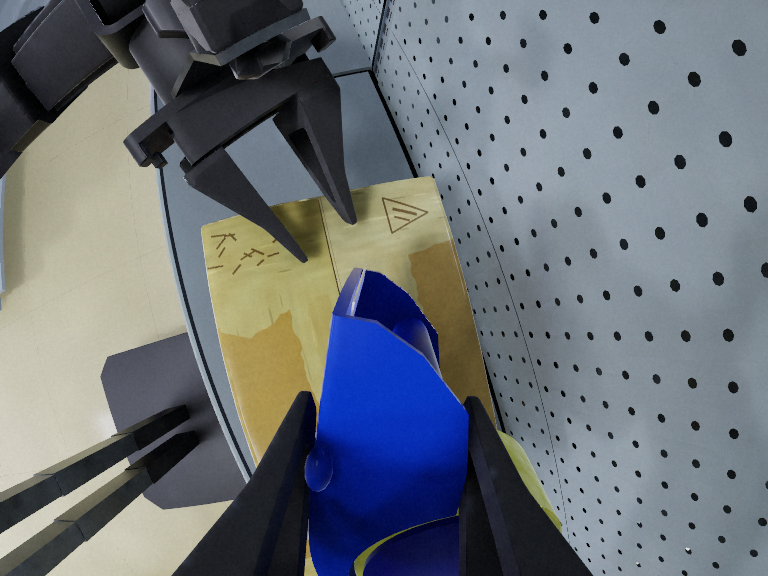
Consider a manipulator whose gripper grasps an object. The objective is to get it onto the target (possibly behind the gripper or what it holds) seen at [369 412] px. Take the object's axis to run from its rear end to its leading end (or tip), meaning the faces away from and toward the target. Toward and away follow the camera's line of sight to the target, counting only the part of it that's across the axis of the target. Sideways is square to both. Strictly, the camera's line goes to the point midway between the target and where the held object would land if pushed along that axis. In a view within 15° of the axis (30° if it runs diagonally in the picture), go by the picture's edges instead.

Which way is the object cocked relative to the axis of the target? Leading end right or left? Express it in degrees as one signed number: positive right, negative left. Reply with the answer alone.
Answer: 15

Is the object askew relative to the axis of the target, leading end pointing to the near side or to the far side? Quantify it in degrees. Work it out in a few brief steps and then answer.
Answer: Leading end at (378, 435)
50 mm back along its center line: (376, 518)
If it were straight, that would be at (398, 480)
The difference has a component of 33.0 px to the far side
At about 2.46 px/mm, that's 33.0 / 2.46 = 13.4 mm
Its rear end leans asin(13.4 / 50) = 16° that way, so its leading end points to the near side
So: Near side, 16 deg

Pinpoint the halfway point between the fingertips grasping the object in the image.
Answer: (388, 403)

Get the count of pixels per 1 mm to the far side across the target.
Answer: 1.7

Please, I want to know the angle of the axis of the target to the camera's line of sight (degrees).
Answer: 15 deg

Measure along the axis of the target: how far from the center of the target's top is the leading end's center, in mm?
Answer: 36.7 mm

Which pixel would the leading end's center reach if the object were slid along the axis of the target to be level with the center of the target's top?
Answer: (370, 415)
